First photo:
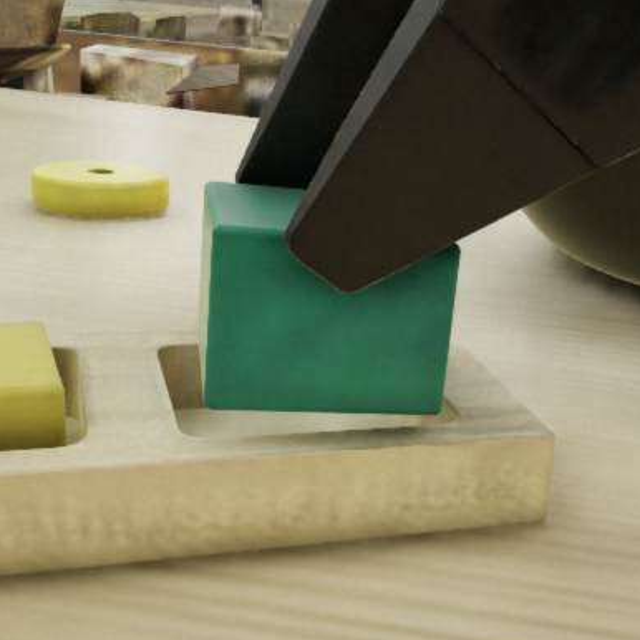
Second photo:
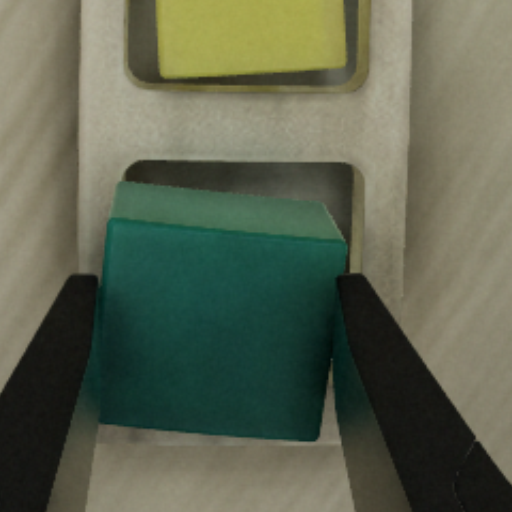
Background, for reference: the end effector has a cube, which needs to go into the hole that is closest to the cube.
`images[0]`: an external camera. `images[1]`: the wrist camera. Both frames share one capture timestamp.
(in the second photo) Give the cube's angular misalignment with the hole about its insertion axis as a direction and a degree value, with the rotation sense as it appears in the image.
clockwise 5 deg
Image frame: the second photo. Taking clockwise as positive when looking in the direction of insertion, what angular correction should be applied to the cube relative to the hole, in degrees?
-5°
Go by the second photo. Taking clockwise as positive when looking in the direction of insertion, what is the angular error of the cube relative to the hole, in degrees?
5°
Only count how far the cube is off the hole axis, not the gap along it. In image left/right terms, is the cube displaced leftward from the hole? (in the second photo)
Yes
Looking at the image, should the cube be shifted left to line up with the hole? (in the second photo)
No
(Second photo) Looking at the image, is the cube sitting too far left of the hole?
Yes
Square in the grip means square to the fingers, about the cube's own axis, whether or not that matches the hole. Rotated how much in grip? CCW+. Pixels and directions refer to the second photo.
-6°
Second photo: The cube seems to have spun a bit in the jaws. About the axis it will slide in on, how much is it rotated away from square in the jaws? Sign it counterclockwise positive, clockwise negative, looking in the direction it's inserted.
-6°
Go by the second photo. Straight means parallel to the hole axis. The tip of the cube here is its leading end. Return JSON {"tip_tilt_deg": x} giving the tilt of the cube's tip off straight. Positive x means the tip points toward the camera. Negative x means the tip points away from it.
{"tip_tilt_deg": 3}
